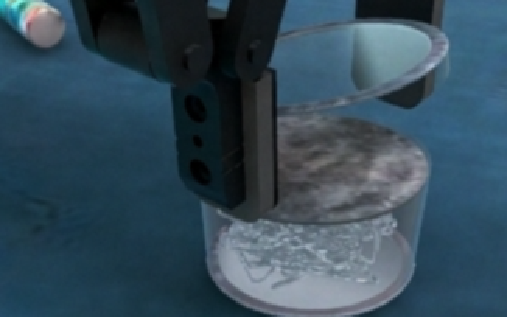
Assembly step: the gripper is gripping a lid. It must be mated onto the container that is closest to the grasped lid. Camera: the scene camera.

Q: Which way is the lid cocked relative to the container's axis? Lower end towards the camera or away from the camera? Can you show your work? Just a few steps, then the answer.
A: If it were straight, the lid would be seen about 66° from end-on
It's seen about 70° from end-on
Its back end leans 70 - 66 = 4° away from the camera, so its lower end points towards the camera
Final answer: towards

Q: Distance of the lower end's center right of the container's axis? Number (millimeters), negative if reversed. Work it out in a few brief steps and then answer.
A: Lower end at (321, 85), container at (312, 163)
Gap along the axis ≈ 19.4 mm
Pushed straight on, it lands at (319, 156)
Its miss has a component of 6.1 px right
Scale that way ≈ 3.97 px/mm
Offset = 6.1 / 3.97 = 1.5 mm
Final answer: 1.5

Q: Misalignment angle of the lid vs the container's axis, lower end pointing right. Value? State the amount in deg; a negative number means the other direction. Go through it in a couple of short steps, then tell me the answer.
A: Lower end at (321, 85)
10 mm back along its center line: (315, 45)
If it were straight, that would be at (323, 45)
The difference has a component of 7.9 px left
At about 4.25 px/mm, that's 7.9 / 4.25 = 1.9 mm
Its back end leans asin(1.9 / 10) = 11° that way, so its lower end points right
Final answer: 11

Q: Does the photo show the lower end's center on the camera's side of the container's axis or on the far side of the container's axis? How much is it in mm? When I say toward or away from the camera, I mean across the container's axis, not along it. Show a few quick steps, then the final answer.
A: Lower end at (321, 85), container at (312, 163)
Gap along the axis ≈ 19.4 mm
Pushed straight on, it lands at (319, 156)
Its miss has a component of 6.8 px away from the camera
Scale that way ≈ 1.86 px/mm
Offset = 6.8 / 1.86 = 3.7 mm
Final answer: far side, 3.7 mm

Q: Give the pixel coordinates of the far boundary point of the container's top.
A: (314, 112)

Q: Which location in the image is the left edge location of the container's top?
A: (197, 160)

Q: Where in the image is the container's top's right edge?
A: (431, 165)

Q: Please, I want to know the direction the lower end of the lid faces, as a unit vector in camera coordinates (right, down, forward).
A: [0.22, 0.84, 0.50]

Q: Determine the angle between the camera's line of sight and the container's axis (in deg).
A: 62°

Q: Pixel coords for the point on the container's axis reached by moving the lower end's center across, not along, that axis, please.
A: (315, 91)

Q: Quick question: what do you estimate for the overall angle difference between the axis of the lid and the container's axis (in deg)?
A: 11°
